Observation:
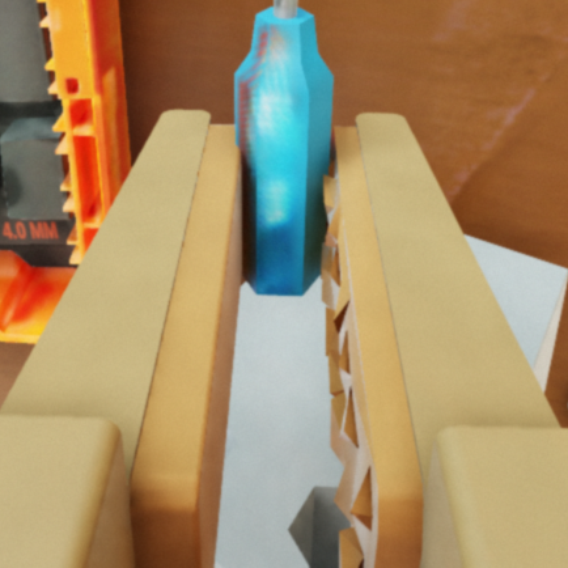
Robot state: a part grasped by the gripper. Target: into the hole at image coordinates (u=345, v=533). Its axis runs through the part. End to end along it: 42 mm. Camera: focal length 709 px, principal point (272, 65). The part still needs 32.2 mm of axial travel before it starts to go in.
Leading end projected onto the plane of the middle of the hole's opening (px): (276, 519)
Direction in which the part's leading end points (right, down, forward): [-0.01, 0.92, 0.40]

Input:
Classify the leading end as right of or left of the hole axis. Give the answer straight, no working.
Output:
Left

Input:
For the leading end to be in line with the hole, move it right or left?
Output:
Right
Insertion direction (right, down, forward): [-0.01, 0.92, 0.38]
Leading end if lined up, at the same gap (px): (363, 287)

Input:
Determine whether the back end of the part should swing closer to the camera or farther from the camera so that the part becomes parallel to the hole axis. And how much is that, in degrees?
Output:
1° farther
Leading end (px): (280, 276)
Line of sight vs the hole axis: 35°

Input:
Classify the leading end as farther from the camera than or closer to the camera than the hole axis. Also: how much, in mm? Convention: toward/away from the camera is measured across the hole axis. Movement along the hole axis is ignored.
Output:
1 mm farther

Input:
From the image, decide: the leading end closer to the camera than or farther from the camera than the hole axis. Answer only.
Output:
Farther
